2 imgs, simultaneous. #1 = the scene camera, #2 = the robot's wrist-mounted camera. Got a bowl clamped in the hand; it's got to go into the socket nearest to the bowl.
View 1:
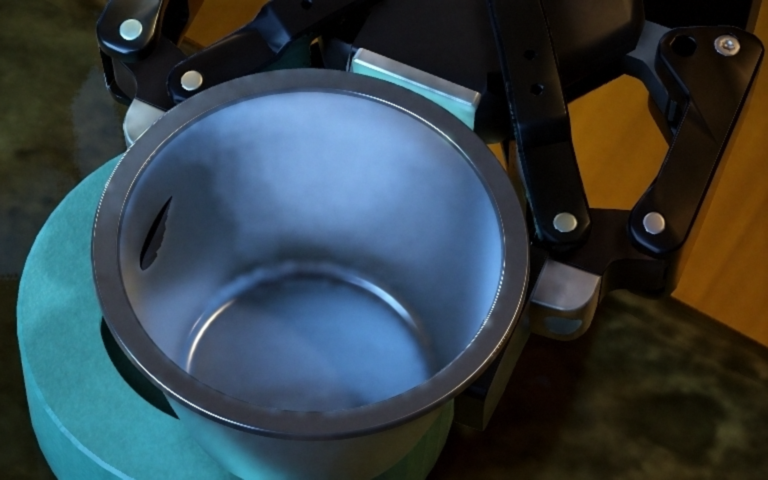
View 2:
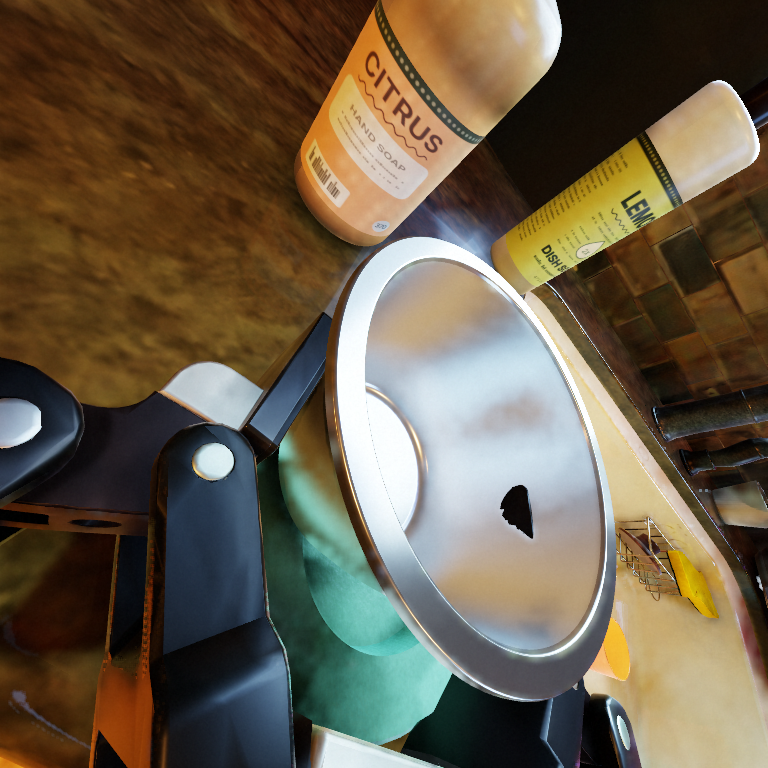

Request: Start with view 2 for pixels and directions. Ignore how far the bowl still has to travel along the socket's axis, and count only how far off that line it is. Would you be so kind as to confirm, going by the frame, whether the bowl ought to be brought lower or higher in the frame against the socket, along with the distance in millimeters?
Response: Lower, 22.6 mm

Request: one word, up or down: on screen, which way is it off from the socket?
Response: up

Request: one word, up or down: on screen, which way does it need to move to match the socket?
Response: down

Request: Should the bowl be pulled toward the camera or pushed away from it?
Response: pushed
